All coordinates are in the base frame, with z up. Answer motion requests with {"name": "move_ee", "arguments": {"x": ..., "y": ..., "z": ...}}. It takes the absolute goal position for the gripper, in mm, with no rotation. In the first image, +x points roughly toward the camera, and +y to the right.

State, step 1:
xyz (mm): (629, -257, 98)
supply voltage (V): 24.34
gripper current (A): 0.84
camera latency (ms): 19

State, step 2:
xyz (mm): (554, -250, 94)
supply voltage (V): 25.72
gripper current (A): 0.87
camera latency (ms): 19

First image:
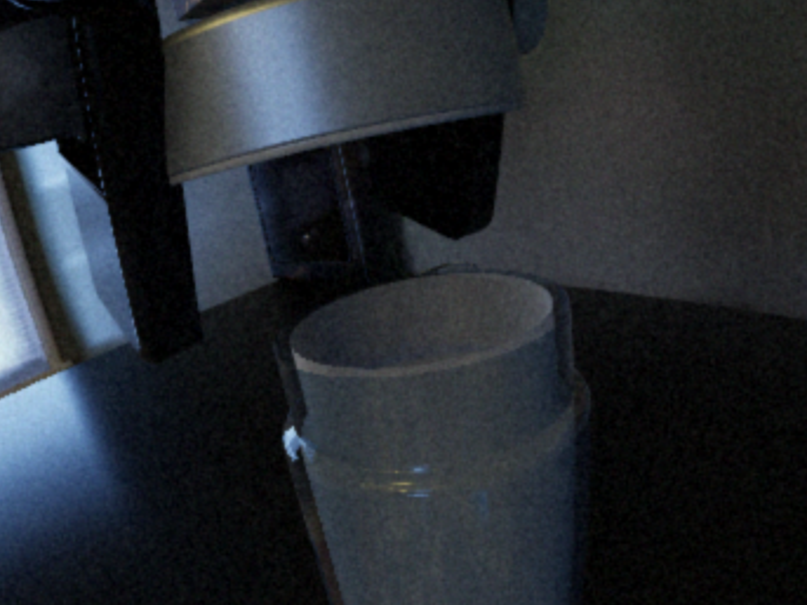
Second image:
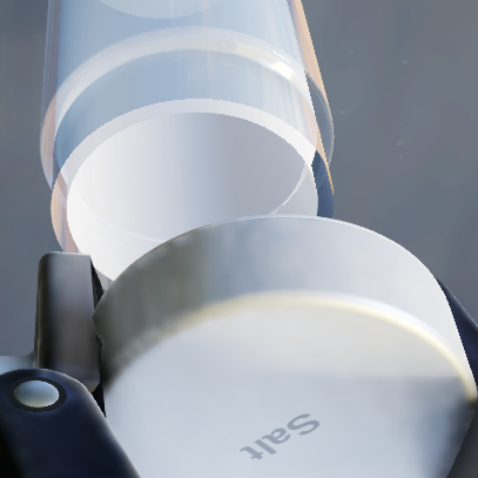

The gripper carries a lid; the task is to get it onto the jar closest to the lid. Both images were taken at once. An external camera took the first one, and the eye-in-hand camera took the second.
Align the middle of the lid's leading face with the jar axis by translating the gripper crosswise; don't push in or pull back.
{"name": "move_ee", "arguments": {"x": 550, "y": -243, "z": 94}}
